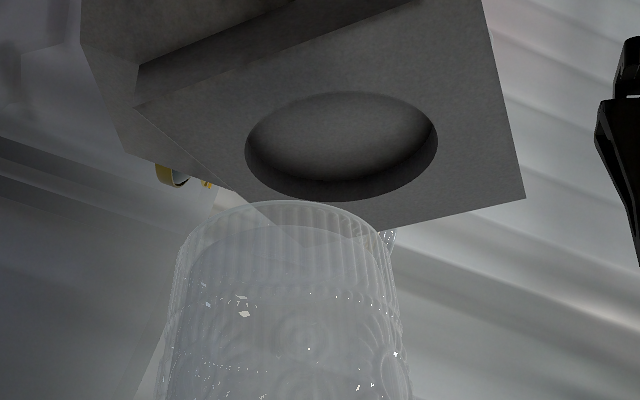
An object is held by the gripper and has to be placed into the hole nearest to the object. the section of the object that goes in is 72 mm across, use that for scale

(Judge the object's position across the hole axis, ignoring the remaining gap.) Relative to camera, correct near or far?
Near

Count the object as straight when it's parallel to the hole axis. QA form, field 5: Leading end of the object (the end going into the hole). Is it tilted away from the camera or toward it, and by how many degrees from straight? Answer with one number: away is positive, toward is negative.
6°

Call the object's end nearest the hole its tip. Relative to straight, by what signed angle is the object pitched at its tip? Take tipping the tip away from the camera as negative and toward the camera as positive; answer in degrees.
-6°

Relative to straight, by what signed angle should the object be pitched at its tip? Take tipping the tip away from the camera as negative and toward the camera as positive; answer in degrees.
+6°

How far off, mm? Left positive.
22 mm

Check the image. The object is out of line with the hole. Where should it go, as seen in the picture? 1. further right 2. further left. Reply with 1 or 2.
1

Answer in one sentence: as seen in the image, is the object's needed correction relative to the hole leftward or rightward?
Its needed correction is rightward.
